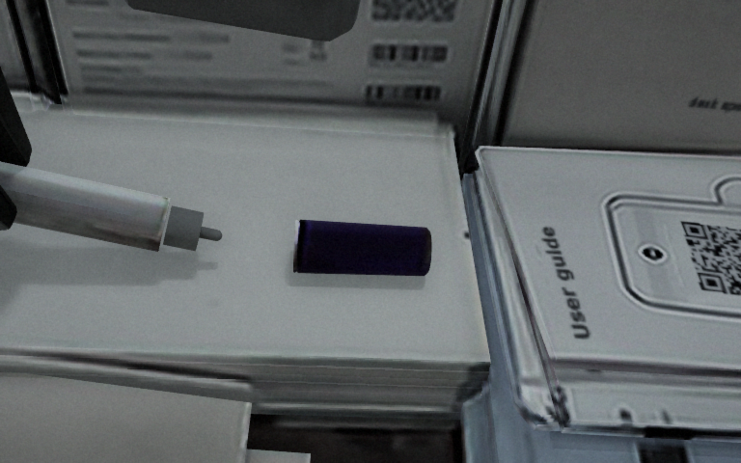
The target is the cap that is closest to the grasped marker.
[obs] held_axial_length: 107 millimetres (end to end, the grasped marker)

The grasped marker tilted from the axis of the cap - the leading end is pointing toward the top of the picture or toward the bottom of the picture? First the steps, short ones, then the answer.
Leading end at (222, 236)
30 mm back along its center line: (89, 209)
If it were straight, that would be at (92, 230)
The difference has a component of 21.1 px toward the top of the picture
At about 4.35 px/mm, that's 21.1 / 4.35 = 4.9 mm
Its back end leans asin(4.9 / 30) = 9° that way, so its leading end points toward the bottom of the picture
Final answer: down
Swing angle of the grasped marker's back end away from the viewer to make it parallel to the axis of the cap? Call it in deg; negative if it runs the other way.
11
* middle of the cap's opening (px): (294, 245)
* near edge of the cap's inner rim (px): (294, 246)
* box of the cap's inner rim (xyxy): [293, 224, 296, 267]
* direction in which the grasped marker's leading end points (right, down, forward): [0.94, 0.21, 0.26]
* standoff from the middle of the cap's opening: 17.1 mm
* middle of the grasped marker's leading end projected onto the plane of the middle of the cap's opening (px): (294, 239)
